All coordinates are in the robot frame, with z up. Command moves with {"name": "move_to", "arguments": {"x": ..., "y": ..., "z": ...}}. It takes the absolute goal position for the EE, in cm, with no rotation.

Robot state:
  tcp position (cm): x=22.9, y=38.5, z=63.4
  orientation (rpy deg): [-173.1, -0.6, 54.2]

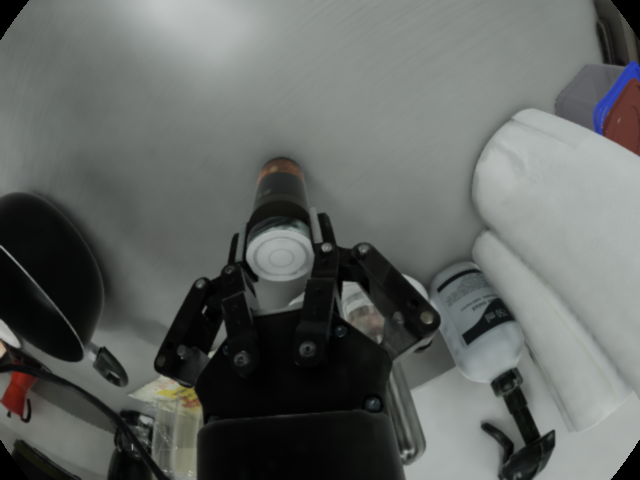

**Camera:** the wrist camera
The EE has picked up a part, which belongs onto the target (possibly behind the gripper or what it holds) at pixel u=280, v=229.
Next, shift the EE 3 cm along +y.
{"name": "move_to", "arguments": {"x": 22.9, "y": 41.5, "z": 63.4}}
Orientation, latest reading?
[-173.1, -0.6, 54.2]
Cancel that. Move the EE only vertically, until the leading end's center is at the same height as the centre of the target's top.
{"name": "move_to", "arguments": {"x": 22.9, "y": 38.5, "z": 62.6}}
